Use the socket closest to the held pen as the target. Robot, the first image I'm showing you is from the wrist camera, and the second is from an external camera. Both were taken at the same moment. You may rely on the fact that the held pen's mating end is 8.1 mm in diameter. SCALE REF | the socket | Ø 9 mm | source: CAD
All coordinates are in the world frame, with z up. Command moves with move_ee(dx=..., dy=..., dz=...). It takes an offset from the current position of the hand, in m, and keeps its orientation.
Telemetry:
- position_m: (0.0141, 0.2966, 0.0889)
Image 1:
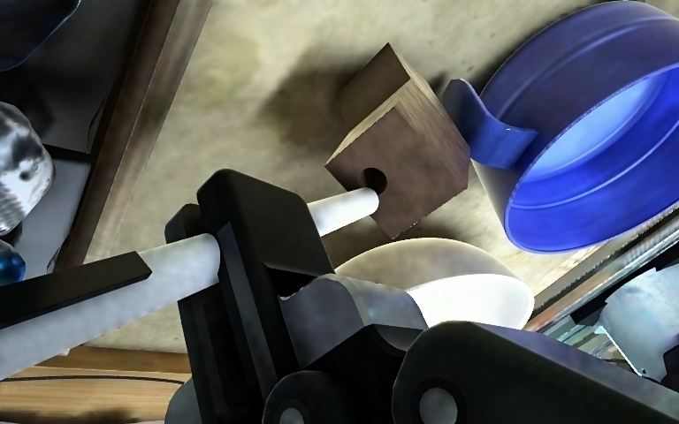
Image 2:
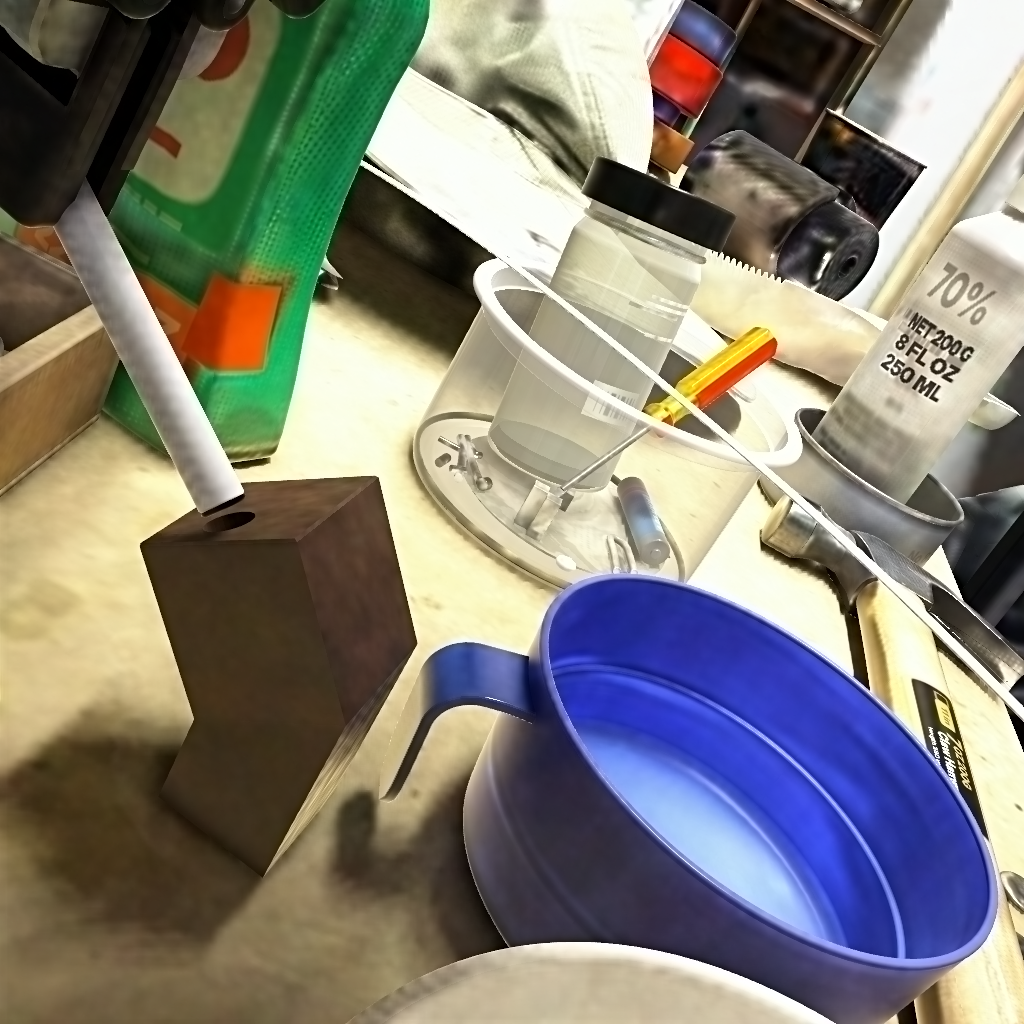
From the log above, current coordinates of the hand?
(0.0141, 0.2966, 0.0889)
